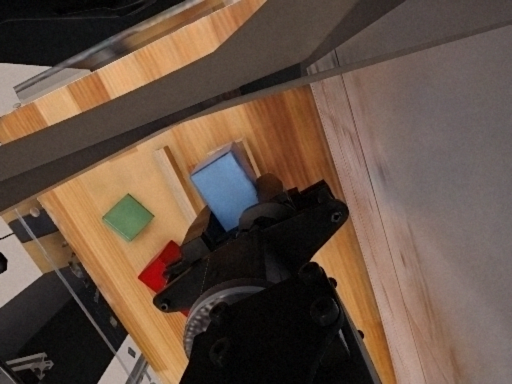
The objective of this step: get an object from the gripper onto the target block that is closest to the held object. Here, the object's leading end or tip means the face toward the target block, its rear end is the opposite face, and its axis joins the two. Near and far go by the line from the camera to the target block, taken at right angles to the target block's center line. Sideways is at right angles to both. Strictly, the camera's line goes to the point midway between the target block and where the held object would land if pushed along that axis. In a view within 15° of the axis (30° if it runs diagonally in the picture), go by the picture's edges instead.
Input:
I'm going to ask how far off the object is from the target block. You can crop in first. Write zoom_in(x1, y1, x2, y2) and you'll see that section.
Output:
zoom_in(160, 90, 320, 250)
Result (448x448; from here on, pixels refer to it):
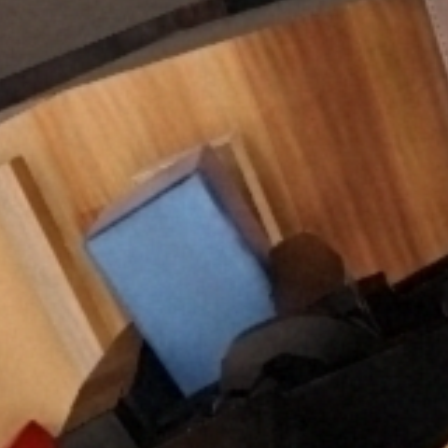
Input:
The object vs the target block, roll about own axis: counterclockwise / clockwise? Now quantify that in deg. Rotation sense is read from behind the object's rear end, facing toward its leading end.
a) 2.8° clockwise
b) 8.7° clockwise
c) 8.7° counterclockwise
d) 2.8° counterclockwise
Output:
c
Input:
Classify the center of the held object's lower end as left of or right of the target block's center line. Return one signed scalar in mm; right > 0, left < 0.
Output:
1.2
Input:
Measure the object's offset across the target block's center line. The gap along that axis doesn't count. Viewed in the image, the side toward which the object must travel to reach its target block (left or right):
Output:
Left
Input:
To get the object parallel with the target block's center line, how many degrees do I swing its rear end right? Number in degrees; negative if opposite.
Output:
-2.9
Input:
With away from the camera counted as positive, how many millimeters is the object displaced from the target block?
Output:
-3.3 mm
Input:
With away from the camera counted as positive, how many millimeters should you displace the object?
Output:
3.3 mm
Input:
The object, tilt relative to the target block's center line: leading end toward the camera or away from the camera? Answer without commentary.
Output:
Away
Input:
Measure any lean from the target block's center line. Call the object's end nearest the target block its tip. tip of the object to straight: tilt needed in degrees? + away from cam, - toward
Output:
-4.5°
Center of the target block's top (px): (224, 263)
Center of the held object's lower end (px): (222, 278)
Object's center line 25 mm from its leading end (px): (214, 313)
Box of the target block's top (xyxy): [127, 137, 316, 375]
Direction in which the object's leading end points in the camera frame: [0.01, -0.30, 0.95]
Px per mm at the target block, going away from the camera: 3.5
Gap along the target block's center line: 18.6 mm
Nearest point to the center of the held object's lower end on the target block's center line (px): (213, 288)
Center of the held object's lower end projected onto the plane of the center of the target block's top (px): (233, 254)
